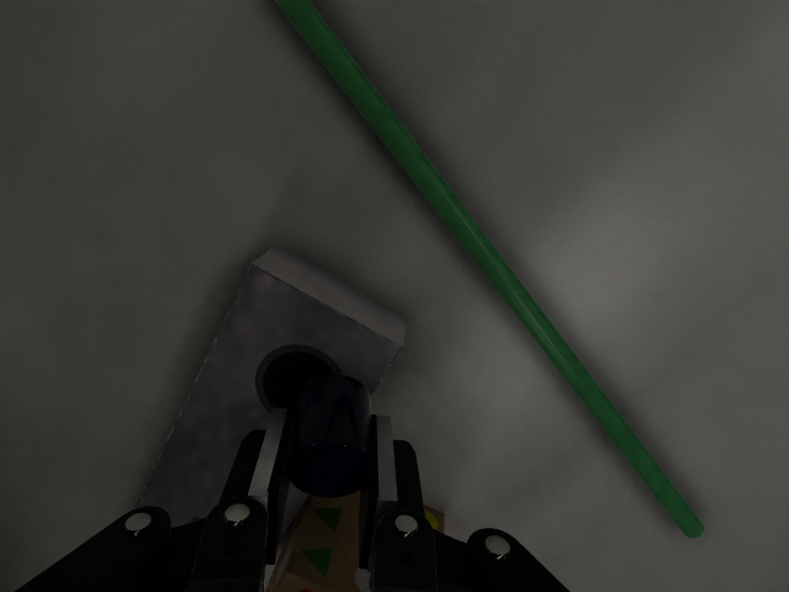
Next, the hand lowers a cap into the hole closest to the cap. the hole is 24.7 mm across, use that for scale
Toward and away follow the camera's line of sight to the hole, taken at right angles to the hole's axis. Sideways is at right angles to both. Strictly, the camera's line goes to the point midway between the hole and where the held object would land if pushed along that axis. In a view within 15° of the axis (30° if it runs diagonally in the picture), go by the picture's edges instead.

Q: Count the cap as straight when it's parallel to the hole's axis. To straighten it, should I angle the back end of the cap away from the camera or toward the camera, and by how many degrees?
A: Toward the camera, 11.1 degrees
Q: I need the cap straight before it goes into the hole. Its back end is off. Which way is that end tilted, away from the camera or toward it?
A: Away from the camera.
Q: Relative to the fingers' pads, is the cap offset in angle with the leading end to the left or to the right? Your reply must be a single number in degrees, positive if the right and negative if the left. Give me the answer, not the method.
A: -1.9
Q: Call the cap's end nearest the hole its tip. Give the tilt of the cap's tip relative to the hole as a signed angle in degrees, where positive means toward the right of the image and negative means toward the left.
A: -13.6°
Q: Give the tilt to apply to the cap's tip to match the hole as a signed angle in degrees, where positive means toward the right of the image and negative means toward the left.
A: +13.6°
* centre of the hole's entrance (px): [300, 386]
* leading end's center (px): [334, 400]
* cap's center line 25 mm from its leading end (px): [330, 468]
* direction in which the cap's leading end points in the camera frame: [-0.05, -0.56, 0.83]
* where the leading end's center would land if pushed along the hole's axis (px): [338, 389]
